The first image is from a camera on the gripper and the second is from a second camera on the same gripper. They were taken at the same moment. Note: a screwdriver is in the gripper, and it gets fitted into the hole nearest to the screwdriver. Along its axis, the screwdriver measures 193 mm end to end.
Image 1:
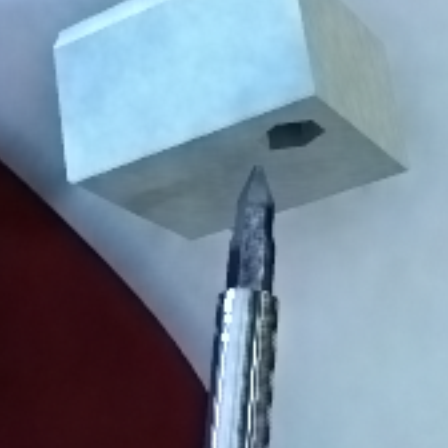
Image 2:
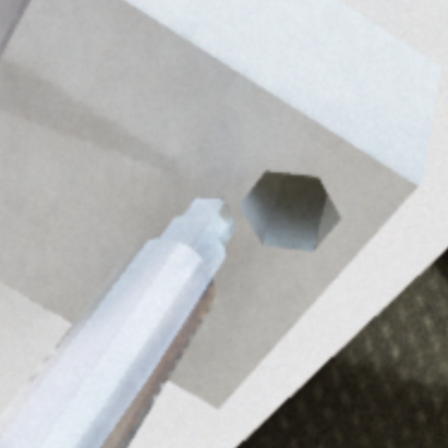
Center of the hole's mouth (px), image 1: (290, 135)
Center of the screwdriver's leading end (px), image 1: (258, 167)
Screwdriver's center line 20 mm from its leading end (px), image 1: (249, 289)
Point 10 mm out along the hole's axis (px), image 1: (301, 197)
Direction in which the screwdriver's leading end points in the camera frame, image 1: [0.11, -0.92, 0.38]
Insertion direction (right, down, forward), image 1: [-0.11, -0.94, 0.33]
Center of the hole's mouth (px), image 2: (289, 212)
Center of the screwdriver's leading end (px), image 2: (222, 203)
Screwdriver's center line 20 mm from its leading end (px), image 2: (170, 279)
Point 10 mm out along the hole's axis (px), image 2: (273, 269)
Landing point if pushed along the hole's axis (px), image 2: (227, 189)
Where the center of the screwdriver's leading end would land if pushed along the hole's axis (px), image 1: (256, 152)

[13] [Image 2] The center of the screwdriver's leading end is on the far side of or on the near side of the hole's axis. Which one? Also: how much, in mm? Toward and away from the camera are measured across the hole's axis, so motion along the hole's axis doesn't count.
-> 1 mm to the near side

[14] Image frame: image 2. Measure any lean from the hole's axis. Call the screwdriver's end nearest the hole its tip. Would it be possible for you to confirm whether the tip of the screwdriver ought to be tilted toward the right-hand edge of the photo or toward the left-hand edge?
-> It ought to be tilted toward the left-hand edge.

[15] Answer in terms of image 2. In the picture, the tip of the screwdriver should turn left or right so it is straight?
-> left

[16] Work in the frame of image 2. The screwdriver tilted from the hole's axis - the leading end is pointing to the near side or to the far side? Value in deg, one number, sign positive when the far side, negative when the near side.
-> 12

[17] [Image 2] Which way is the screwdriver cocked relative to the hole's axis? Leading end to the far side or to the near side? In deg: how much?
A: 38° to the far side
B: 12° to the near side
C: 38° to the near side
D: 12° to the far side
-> D
